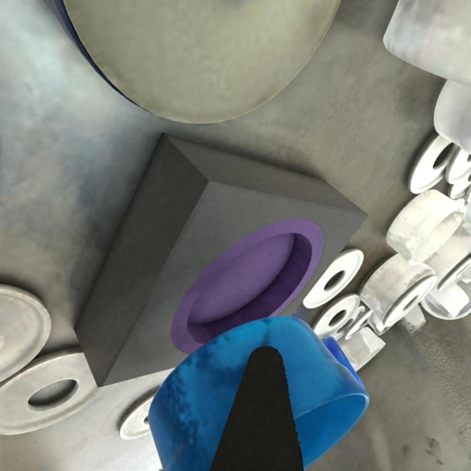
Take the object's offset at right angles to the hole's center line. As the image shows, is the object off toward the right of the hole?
No
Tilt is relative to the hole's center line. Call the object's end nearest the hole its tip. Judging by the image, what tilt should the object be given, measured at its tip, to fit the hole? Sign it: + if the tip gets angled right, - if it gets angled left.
-4°
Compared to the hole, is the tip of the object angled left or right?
Right.
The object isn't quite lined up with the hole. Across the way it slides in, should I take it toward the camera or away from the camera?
away
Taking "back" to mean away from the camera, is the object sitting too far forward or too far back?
too far forward
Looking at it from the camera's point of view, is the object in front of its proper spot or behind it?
front
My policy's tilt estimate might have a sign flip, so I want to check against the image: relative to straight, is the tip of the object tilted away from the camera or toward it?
The tip is tilted away from the camera.
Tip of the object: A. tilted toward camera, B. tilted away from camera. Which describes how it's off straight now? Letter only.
B
